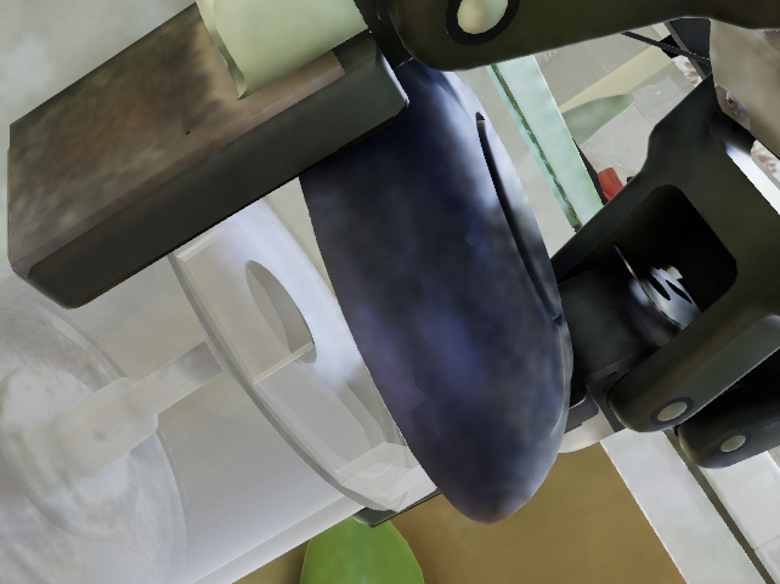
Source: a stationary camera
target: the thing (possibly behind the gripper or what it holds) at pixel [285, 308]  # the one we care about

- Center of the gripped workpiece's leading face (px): (404, 260)
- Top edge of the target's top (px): (168, 127)
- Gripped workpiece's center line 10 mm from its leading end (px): (487, 230)
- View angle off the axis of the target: 74 degrees
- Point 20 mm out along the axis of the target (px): (426, 216)
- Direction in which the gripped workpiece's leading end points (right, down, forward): [-0.89, 0.34, 0.30]
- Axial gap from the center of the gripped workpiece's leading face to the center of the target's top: 15.3 mm
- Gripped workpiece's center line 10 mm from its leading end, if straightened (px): (479, 212)
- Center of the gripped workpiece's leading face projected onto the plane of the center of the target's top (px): (295, 331)

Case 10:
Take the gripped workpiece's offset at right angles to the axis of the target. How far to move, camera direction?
1.9 mm away from the camera.

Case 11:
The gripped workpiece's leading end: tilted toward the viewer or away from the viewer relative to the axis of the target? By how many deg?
7 degrees away

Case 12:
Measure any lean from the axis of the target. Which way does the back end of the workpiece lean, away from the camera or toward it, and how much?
Toward the camera, 7 degrees.

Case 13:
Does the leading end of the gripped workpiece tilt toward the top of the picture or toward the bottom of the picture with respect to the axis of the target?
Up

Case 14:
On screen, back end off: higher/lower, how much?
Lower, 13°
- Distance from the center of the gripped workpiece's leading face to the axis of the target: 3.4 mm
